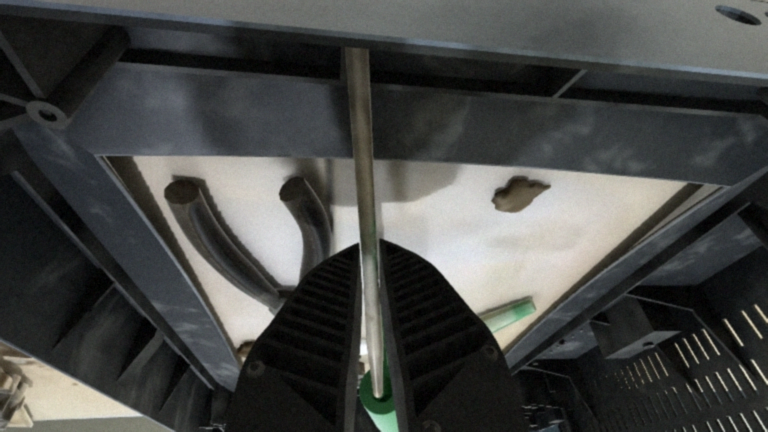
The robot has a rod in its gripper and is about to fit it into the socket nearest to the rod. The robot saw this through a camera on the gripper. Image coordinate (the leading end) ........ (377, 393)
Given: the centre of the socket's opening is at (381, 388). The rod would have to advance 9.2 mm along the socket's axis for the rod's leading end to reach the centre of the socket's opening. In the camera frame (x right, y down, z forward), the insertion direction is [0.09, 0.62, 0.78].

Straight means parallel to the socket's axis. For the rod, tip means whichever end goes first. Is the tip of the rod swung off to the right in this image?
No.
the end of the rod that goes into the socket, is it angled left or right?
left
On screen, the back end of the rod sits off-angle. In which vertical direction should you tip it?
Down
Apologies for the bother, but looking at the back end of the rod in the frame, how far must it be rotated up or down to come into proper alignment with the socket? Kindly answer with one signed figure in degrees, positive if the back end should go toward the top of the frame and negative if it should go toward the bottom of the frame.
-15°
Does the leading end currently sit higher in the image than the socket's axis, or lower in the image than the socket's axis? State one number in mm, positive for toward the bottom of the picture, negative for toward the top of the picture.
3.8
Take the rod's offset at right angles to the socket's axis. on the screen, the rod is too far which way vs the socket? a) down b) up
a
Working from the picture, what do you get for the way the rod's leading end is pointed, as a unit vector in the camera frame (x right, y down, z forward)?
[0.02, 0.80, 0.60]
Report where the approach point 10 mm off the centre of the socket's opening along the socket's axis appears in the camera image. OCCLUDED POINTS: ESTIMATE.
(379, 383)
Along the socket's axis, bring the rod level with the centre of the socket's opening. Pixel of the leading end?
(379, 397)
